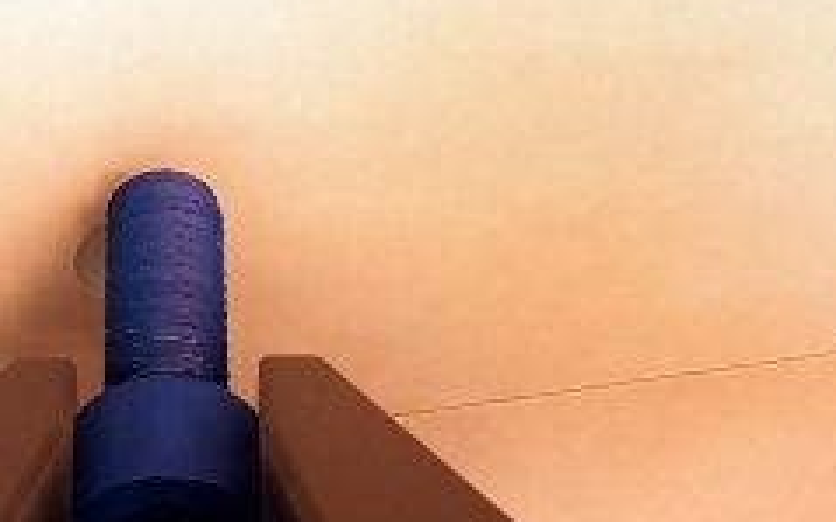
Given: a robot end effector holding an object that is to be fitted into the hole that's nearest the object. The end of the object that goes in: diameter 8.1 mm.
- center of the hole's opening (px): (136, 258)
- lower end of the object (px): (164, 211)
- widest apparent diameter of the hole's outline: 122 px
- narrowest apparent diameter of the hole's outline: 86 px
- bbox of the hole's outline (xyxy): [76, 212, 196, 301]
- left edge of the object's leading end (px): (106, 218)
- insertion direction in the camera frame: [-0.10, -0.69, 0.71]
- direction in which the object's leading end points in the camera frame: [0.07, -0.71, 0.70]
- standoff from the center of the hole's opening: 3 mm
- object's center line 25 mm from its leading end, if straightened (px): (235, 488)
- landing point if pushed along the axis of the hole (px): (158, 185)
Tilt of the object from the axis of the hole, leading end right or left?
right
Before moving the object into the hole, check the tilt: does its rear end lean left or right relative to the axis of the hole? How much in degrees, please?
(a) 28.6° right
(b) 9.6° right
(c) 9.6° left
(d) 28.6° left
c
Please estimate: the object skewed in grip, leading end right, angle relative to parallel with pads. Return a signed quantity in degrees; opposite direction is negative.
-0.5
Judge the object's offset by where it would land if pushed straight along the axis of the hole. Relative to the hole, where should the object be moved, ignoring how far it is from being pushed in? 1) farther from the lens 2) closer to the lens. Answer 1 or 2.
1
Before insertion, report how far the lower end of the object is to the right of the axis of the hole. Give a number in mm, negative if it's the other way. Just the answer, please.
3
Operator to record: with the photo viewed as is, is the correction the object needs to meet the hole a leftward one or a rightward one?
Leftward
